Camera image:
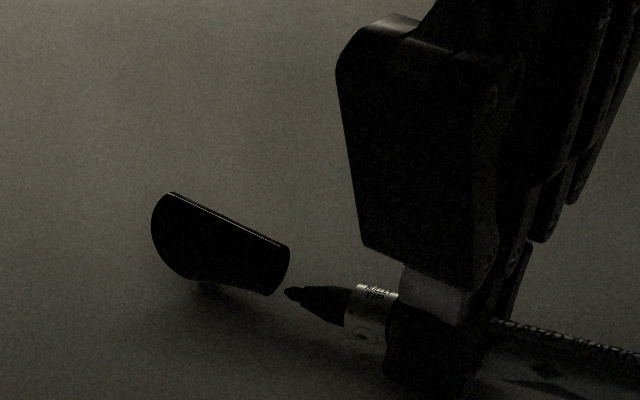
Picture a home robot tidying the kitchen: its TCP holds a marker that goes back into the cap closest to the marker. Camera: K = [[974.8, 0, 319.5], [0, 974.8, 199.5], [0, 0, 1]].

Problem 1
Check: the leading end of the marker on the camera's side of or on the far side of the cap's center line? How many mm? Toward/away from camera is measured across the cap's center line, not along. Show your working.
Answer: Leading end at (284, 290), cap at (275, 270)
Gap along the axis ≈ 3.9 mm
Pushed straight in, it lands at (272, 285)
Its miss has a component of 3.3 px away from the camera
Scale that way ≈ 1.36 px/mm
Offset = 3.3 / 1.36 = 2.4 mm
So: far side, 2.4 mm

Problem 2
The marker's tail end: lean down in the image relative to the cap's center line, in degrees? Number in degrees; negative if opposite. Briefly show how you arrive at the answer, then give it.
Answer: Leading end at (284, 290)
50 mm back along its center line: (446, 334)
If it were straight, that would be at (446, 362)
The difference has a component of 25.5 px up in the image
At about 3.86 px/mm, that's 25.5 / 3.86 = 6.6 mm
Its tail end leans asin(6.6 / 50) = 8° that way, so its leading end points down in the image
So: -8

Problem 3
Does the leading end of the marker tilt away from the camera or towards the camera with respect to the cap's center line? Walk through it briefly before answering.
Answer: If it were straight, the marker would be seen about 68° from end-on
It's seen about 60° from end-on
Its tail end leans 68 - 60 = 8° towards the camera, so its leading end points away from the camera
So: away

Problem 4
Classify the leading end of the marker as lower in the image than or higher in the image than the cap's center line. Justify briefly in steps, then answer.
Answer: Leading end at (284, 290), cap at (275, 270)
Gap along the axis ≈ 3.9 mm
Pushed straight in, it lands at (272, 285)
Its miss has a component of 14.7 px down in the image
Scale that way ≈ 3.55 px/mm
Offset = 14.7 / 3.55 = 4.1 mm
So: lower

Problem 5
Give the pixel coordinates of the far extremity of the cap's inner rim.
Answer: (283, 274)

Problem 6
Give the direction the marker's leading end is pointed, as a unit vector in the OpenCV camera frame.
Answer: [-0.85, -0.18, 0.49]

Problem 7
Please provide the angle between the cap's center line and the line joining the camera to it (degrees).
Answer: 67°
